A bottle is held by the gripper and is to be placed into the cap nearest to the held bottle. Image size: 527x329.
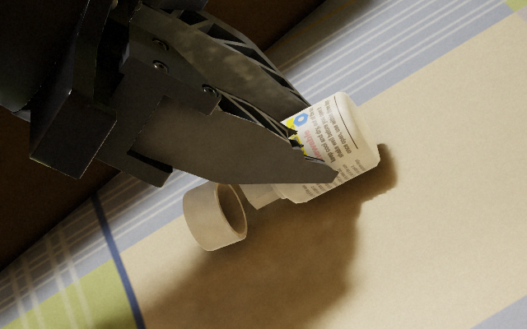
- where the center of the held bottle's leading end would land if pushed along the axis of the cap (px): (231, 192)
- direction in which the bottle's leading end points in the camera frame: [-0.87, 0.45, 0.20]
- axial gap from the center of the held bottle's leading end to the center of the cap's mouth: 5.7 mm
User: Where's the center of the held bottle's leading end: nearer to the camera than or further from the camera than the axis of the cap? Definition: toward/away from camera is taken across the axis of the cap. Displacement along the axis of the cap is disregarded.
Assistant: further
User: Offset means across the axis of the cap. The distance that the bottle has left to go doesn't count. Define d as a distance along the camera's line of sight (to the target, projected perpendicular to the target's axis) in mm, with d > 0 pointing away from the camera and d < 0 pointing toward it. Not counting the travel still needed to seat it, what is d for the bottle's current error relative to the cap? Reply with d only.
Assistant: 6.3
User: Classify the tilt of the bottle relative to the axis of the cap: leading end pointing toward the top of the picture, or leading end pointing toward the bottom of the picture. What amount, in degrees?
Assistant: 4.5° down
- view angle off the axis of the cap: 70.4°
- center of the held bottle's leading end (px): (246, 186)
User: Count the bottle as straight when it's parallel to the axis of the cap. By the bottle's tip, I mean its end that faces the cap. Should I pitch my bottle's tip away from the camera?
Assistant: Yes.
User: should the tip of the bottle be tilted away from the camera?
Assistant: yes
